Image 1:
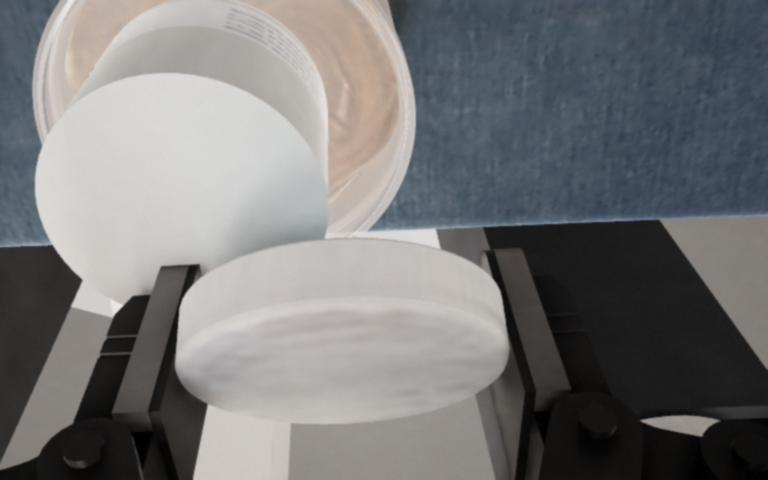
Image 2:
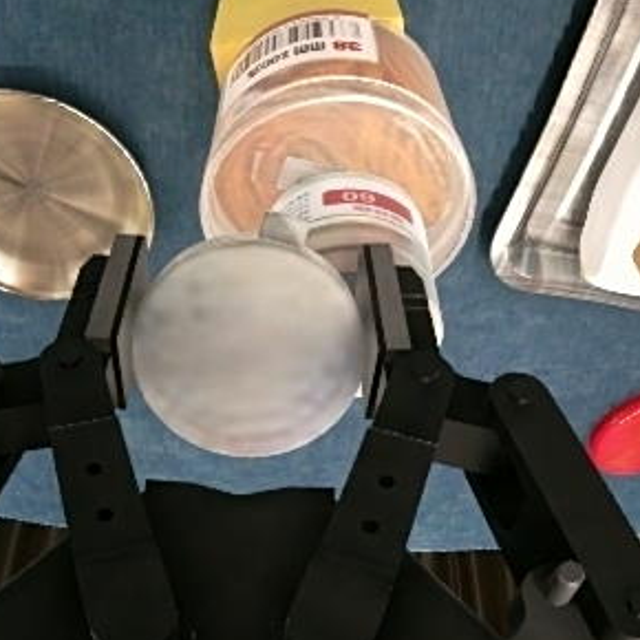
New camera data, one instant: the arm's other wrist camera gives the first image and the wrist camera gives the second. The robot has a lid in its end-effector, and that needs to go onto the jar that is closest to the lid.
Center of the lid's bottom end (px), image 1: x=343, y=316
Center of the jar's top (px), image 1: x=185, y=210
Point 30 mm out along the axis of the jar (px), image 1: x=151, y=323
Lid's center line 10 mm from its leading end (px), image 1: x=345, y=374
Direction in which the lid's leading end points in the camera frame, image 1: [-0.06, -0.86, 0.50]
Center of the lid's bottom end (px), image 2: x=249, y=340
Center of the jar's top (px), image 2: x=350, y=340
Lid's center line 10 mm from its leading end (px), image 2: x=248, y=356
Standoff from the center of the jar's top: 14.0 mm
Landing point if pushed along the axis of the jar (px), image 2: x=252, y=298
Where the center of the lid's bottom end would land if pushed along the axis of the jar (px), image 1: x=341, y=267
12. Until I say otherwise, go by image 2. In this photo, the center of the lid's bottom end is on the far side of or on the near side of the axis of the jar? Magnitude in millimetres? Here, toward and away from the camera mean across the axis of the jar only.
Near side, 15.3 mm
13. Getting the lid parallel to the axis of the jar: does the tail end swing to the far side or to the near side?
Far side
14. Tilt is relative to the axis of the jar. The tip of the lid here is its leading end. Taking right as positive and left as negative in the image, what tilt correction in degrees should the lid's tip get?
2°
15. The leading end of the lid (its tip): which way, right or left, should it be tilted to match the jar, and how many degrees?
Right, 2°
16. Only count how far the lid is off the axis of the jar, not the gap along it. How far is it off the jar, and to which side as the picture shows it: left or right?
24.5 mm to the left
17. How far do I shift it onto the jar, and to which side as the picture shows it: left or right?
24.5 mm to the right
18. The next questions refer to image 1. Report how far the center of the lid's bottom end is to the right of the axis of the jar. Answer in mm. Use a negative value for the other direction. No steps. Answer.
+27.7
